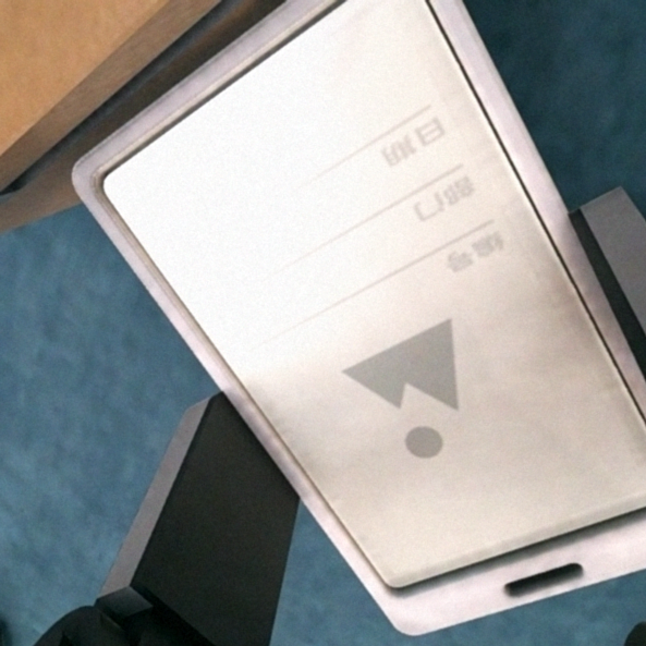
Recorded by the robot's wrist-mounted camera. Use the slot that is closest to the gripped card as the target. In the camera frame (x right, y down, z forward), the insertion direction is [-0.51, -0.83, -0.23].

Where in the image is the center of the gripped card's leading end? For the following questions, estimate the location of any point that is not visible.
(219, 54)
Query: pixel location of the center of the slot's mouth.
(130, 87)
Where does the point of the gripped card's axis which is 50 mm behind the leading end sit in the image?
(419, 374)
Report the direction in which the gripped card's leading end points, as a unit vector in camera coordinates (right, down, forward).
[-0.53, -0.81, -0.28]
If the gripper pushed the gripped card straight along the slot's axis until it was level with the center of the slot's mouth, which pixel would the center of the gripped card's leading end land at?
(209, 37)
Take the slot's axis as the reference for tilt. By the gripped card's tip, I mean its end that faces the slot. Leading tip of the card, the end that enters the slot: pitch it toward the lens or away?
Away
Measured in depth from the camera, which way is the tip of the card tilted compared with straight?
Toward the camera
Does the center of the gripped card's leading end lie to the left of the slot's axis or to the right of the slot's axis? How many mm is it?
Right, 11.6 mm
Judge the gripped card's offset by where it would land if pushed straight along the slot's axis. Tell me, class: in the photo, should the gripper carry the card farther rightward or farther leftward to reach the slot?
It should carry it farther leftward.
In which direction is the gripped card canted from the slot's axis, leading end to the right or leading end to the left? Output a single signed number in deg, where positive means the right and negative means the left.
-1
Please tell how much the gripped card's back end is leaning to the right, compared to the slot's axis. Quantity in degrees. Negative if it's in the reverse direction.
1
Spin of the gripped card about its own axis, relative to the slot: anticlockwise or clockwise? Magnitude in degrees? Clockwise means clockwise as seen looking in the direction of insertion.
Clockwise, 8°
